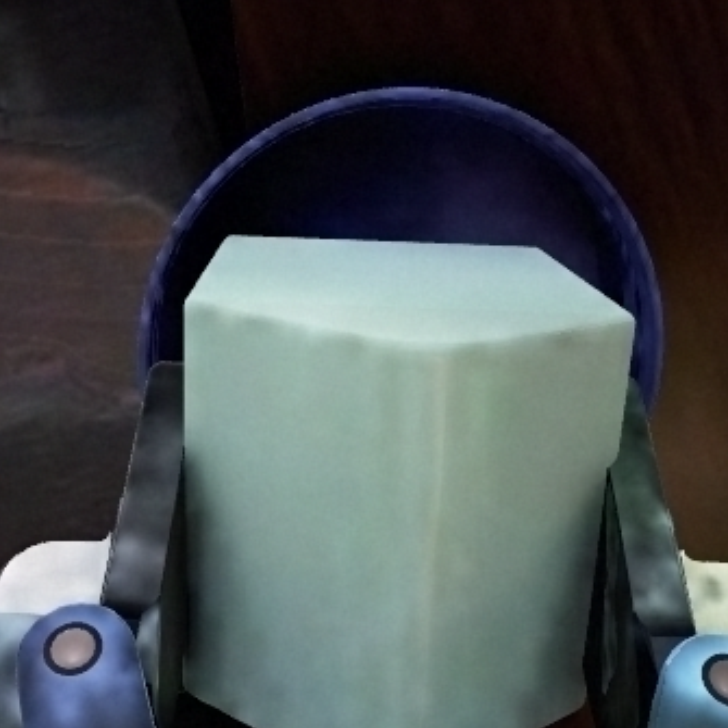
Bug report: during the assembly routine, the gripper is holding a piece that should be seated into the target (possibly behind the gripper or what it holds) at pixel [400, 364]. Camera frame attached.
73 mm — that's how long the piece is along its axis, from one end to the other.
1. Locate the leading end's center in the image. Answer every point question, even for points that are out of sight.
(373, 391)

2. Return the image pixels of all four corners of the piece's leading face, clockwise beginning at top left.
(224, 233), (539, 246), (510, 535), (220, 523)

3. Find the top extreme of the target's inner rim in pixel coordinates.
(407, 94)

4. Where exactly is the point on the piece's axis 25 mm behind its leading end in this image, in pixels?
(380, 437)

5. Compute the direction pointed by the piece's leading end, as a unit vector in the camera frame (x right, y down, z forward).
[0.02, -0.30, 0.95]

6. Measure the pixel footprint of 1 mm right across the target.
5.7

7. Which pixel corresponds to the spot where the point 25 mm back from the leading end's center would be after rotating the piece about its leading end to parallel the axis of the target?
(389, 433)

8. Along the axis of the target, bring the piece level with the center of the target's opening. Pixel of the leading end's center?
(368, 377)

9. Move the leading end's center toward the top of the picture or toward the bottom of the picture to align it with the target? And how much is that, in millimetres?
2 mm up

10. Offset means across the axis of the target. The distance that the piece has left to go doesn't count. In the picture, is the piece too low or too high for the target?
It's too low in the picture.

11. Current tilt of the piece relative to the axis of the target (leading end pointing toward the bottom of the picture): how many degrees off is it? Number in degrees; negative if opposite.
-1

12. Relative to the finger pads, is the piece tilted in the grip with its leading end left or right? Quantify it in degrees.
1° left
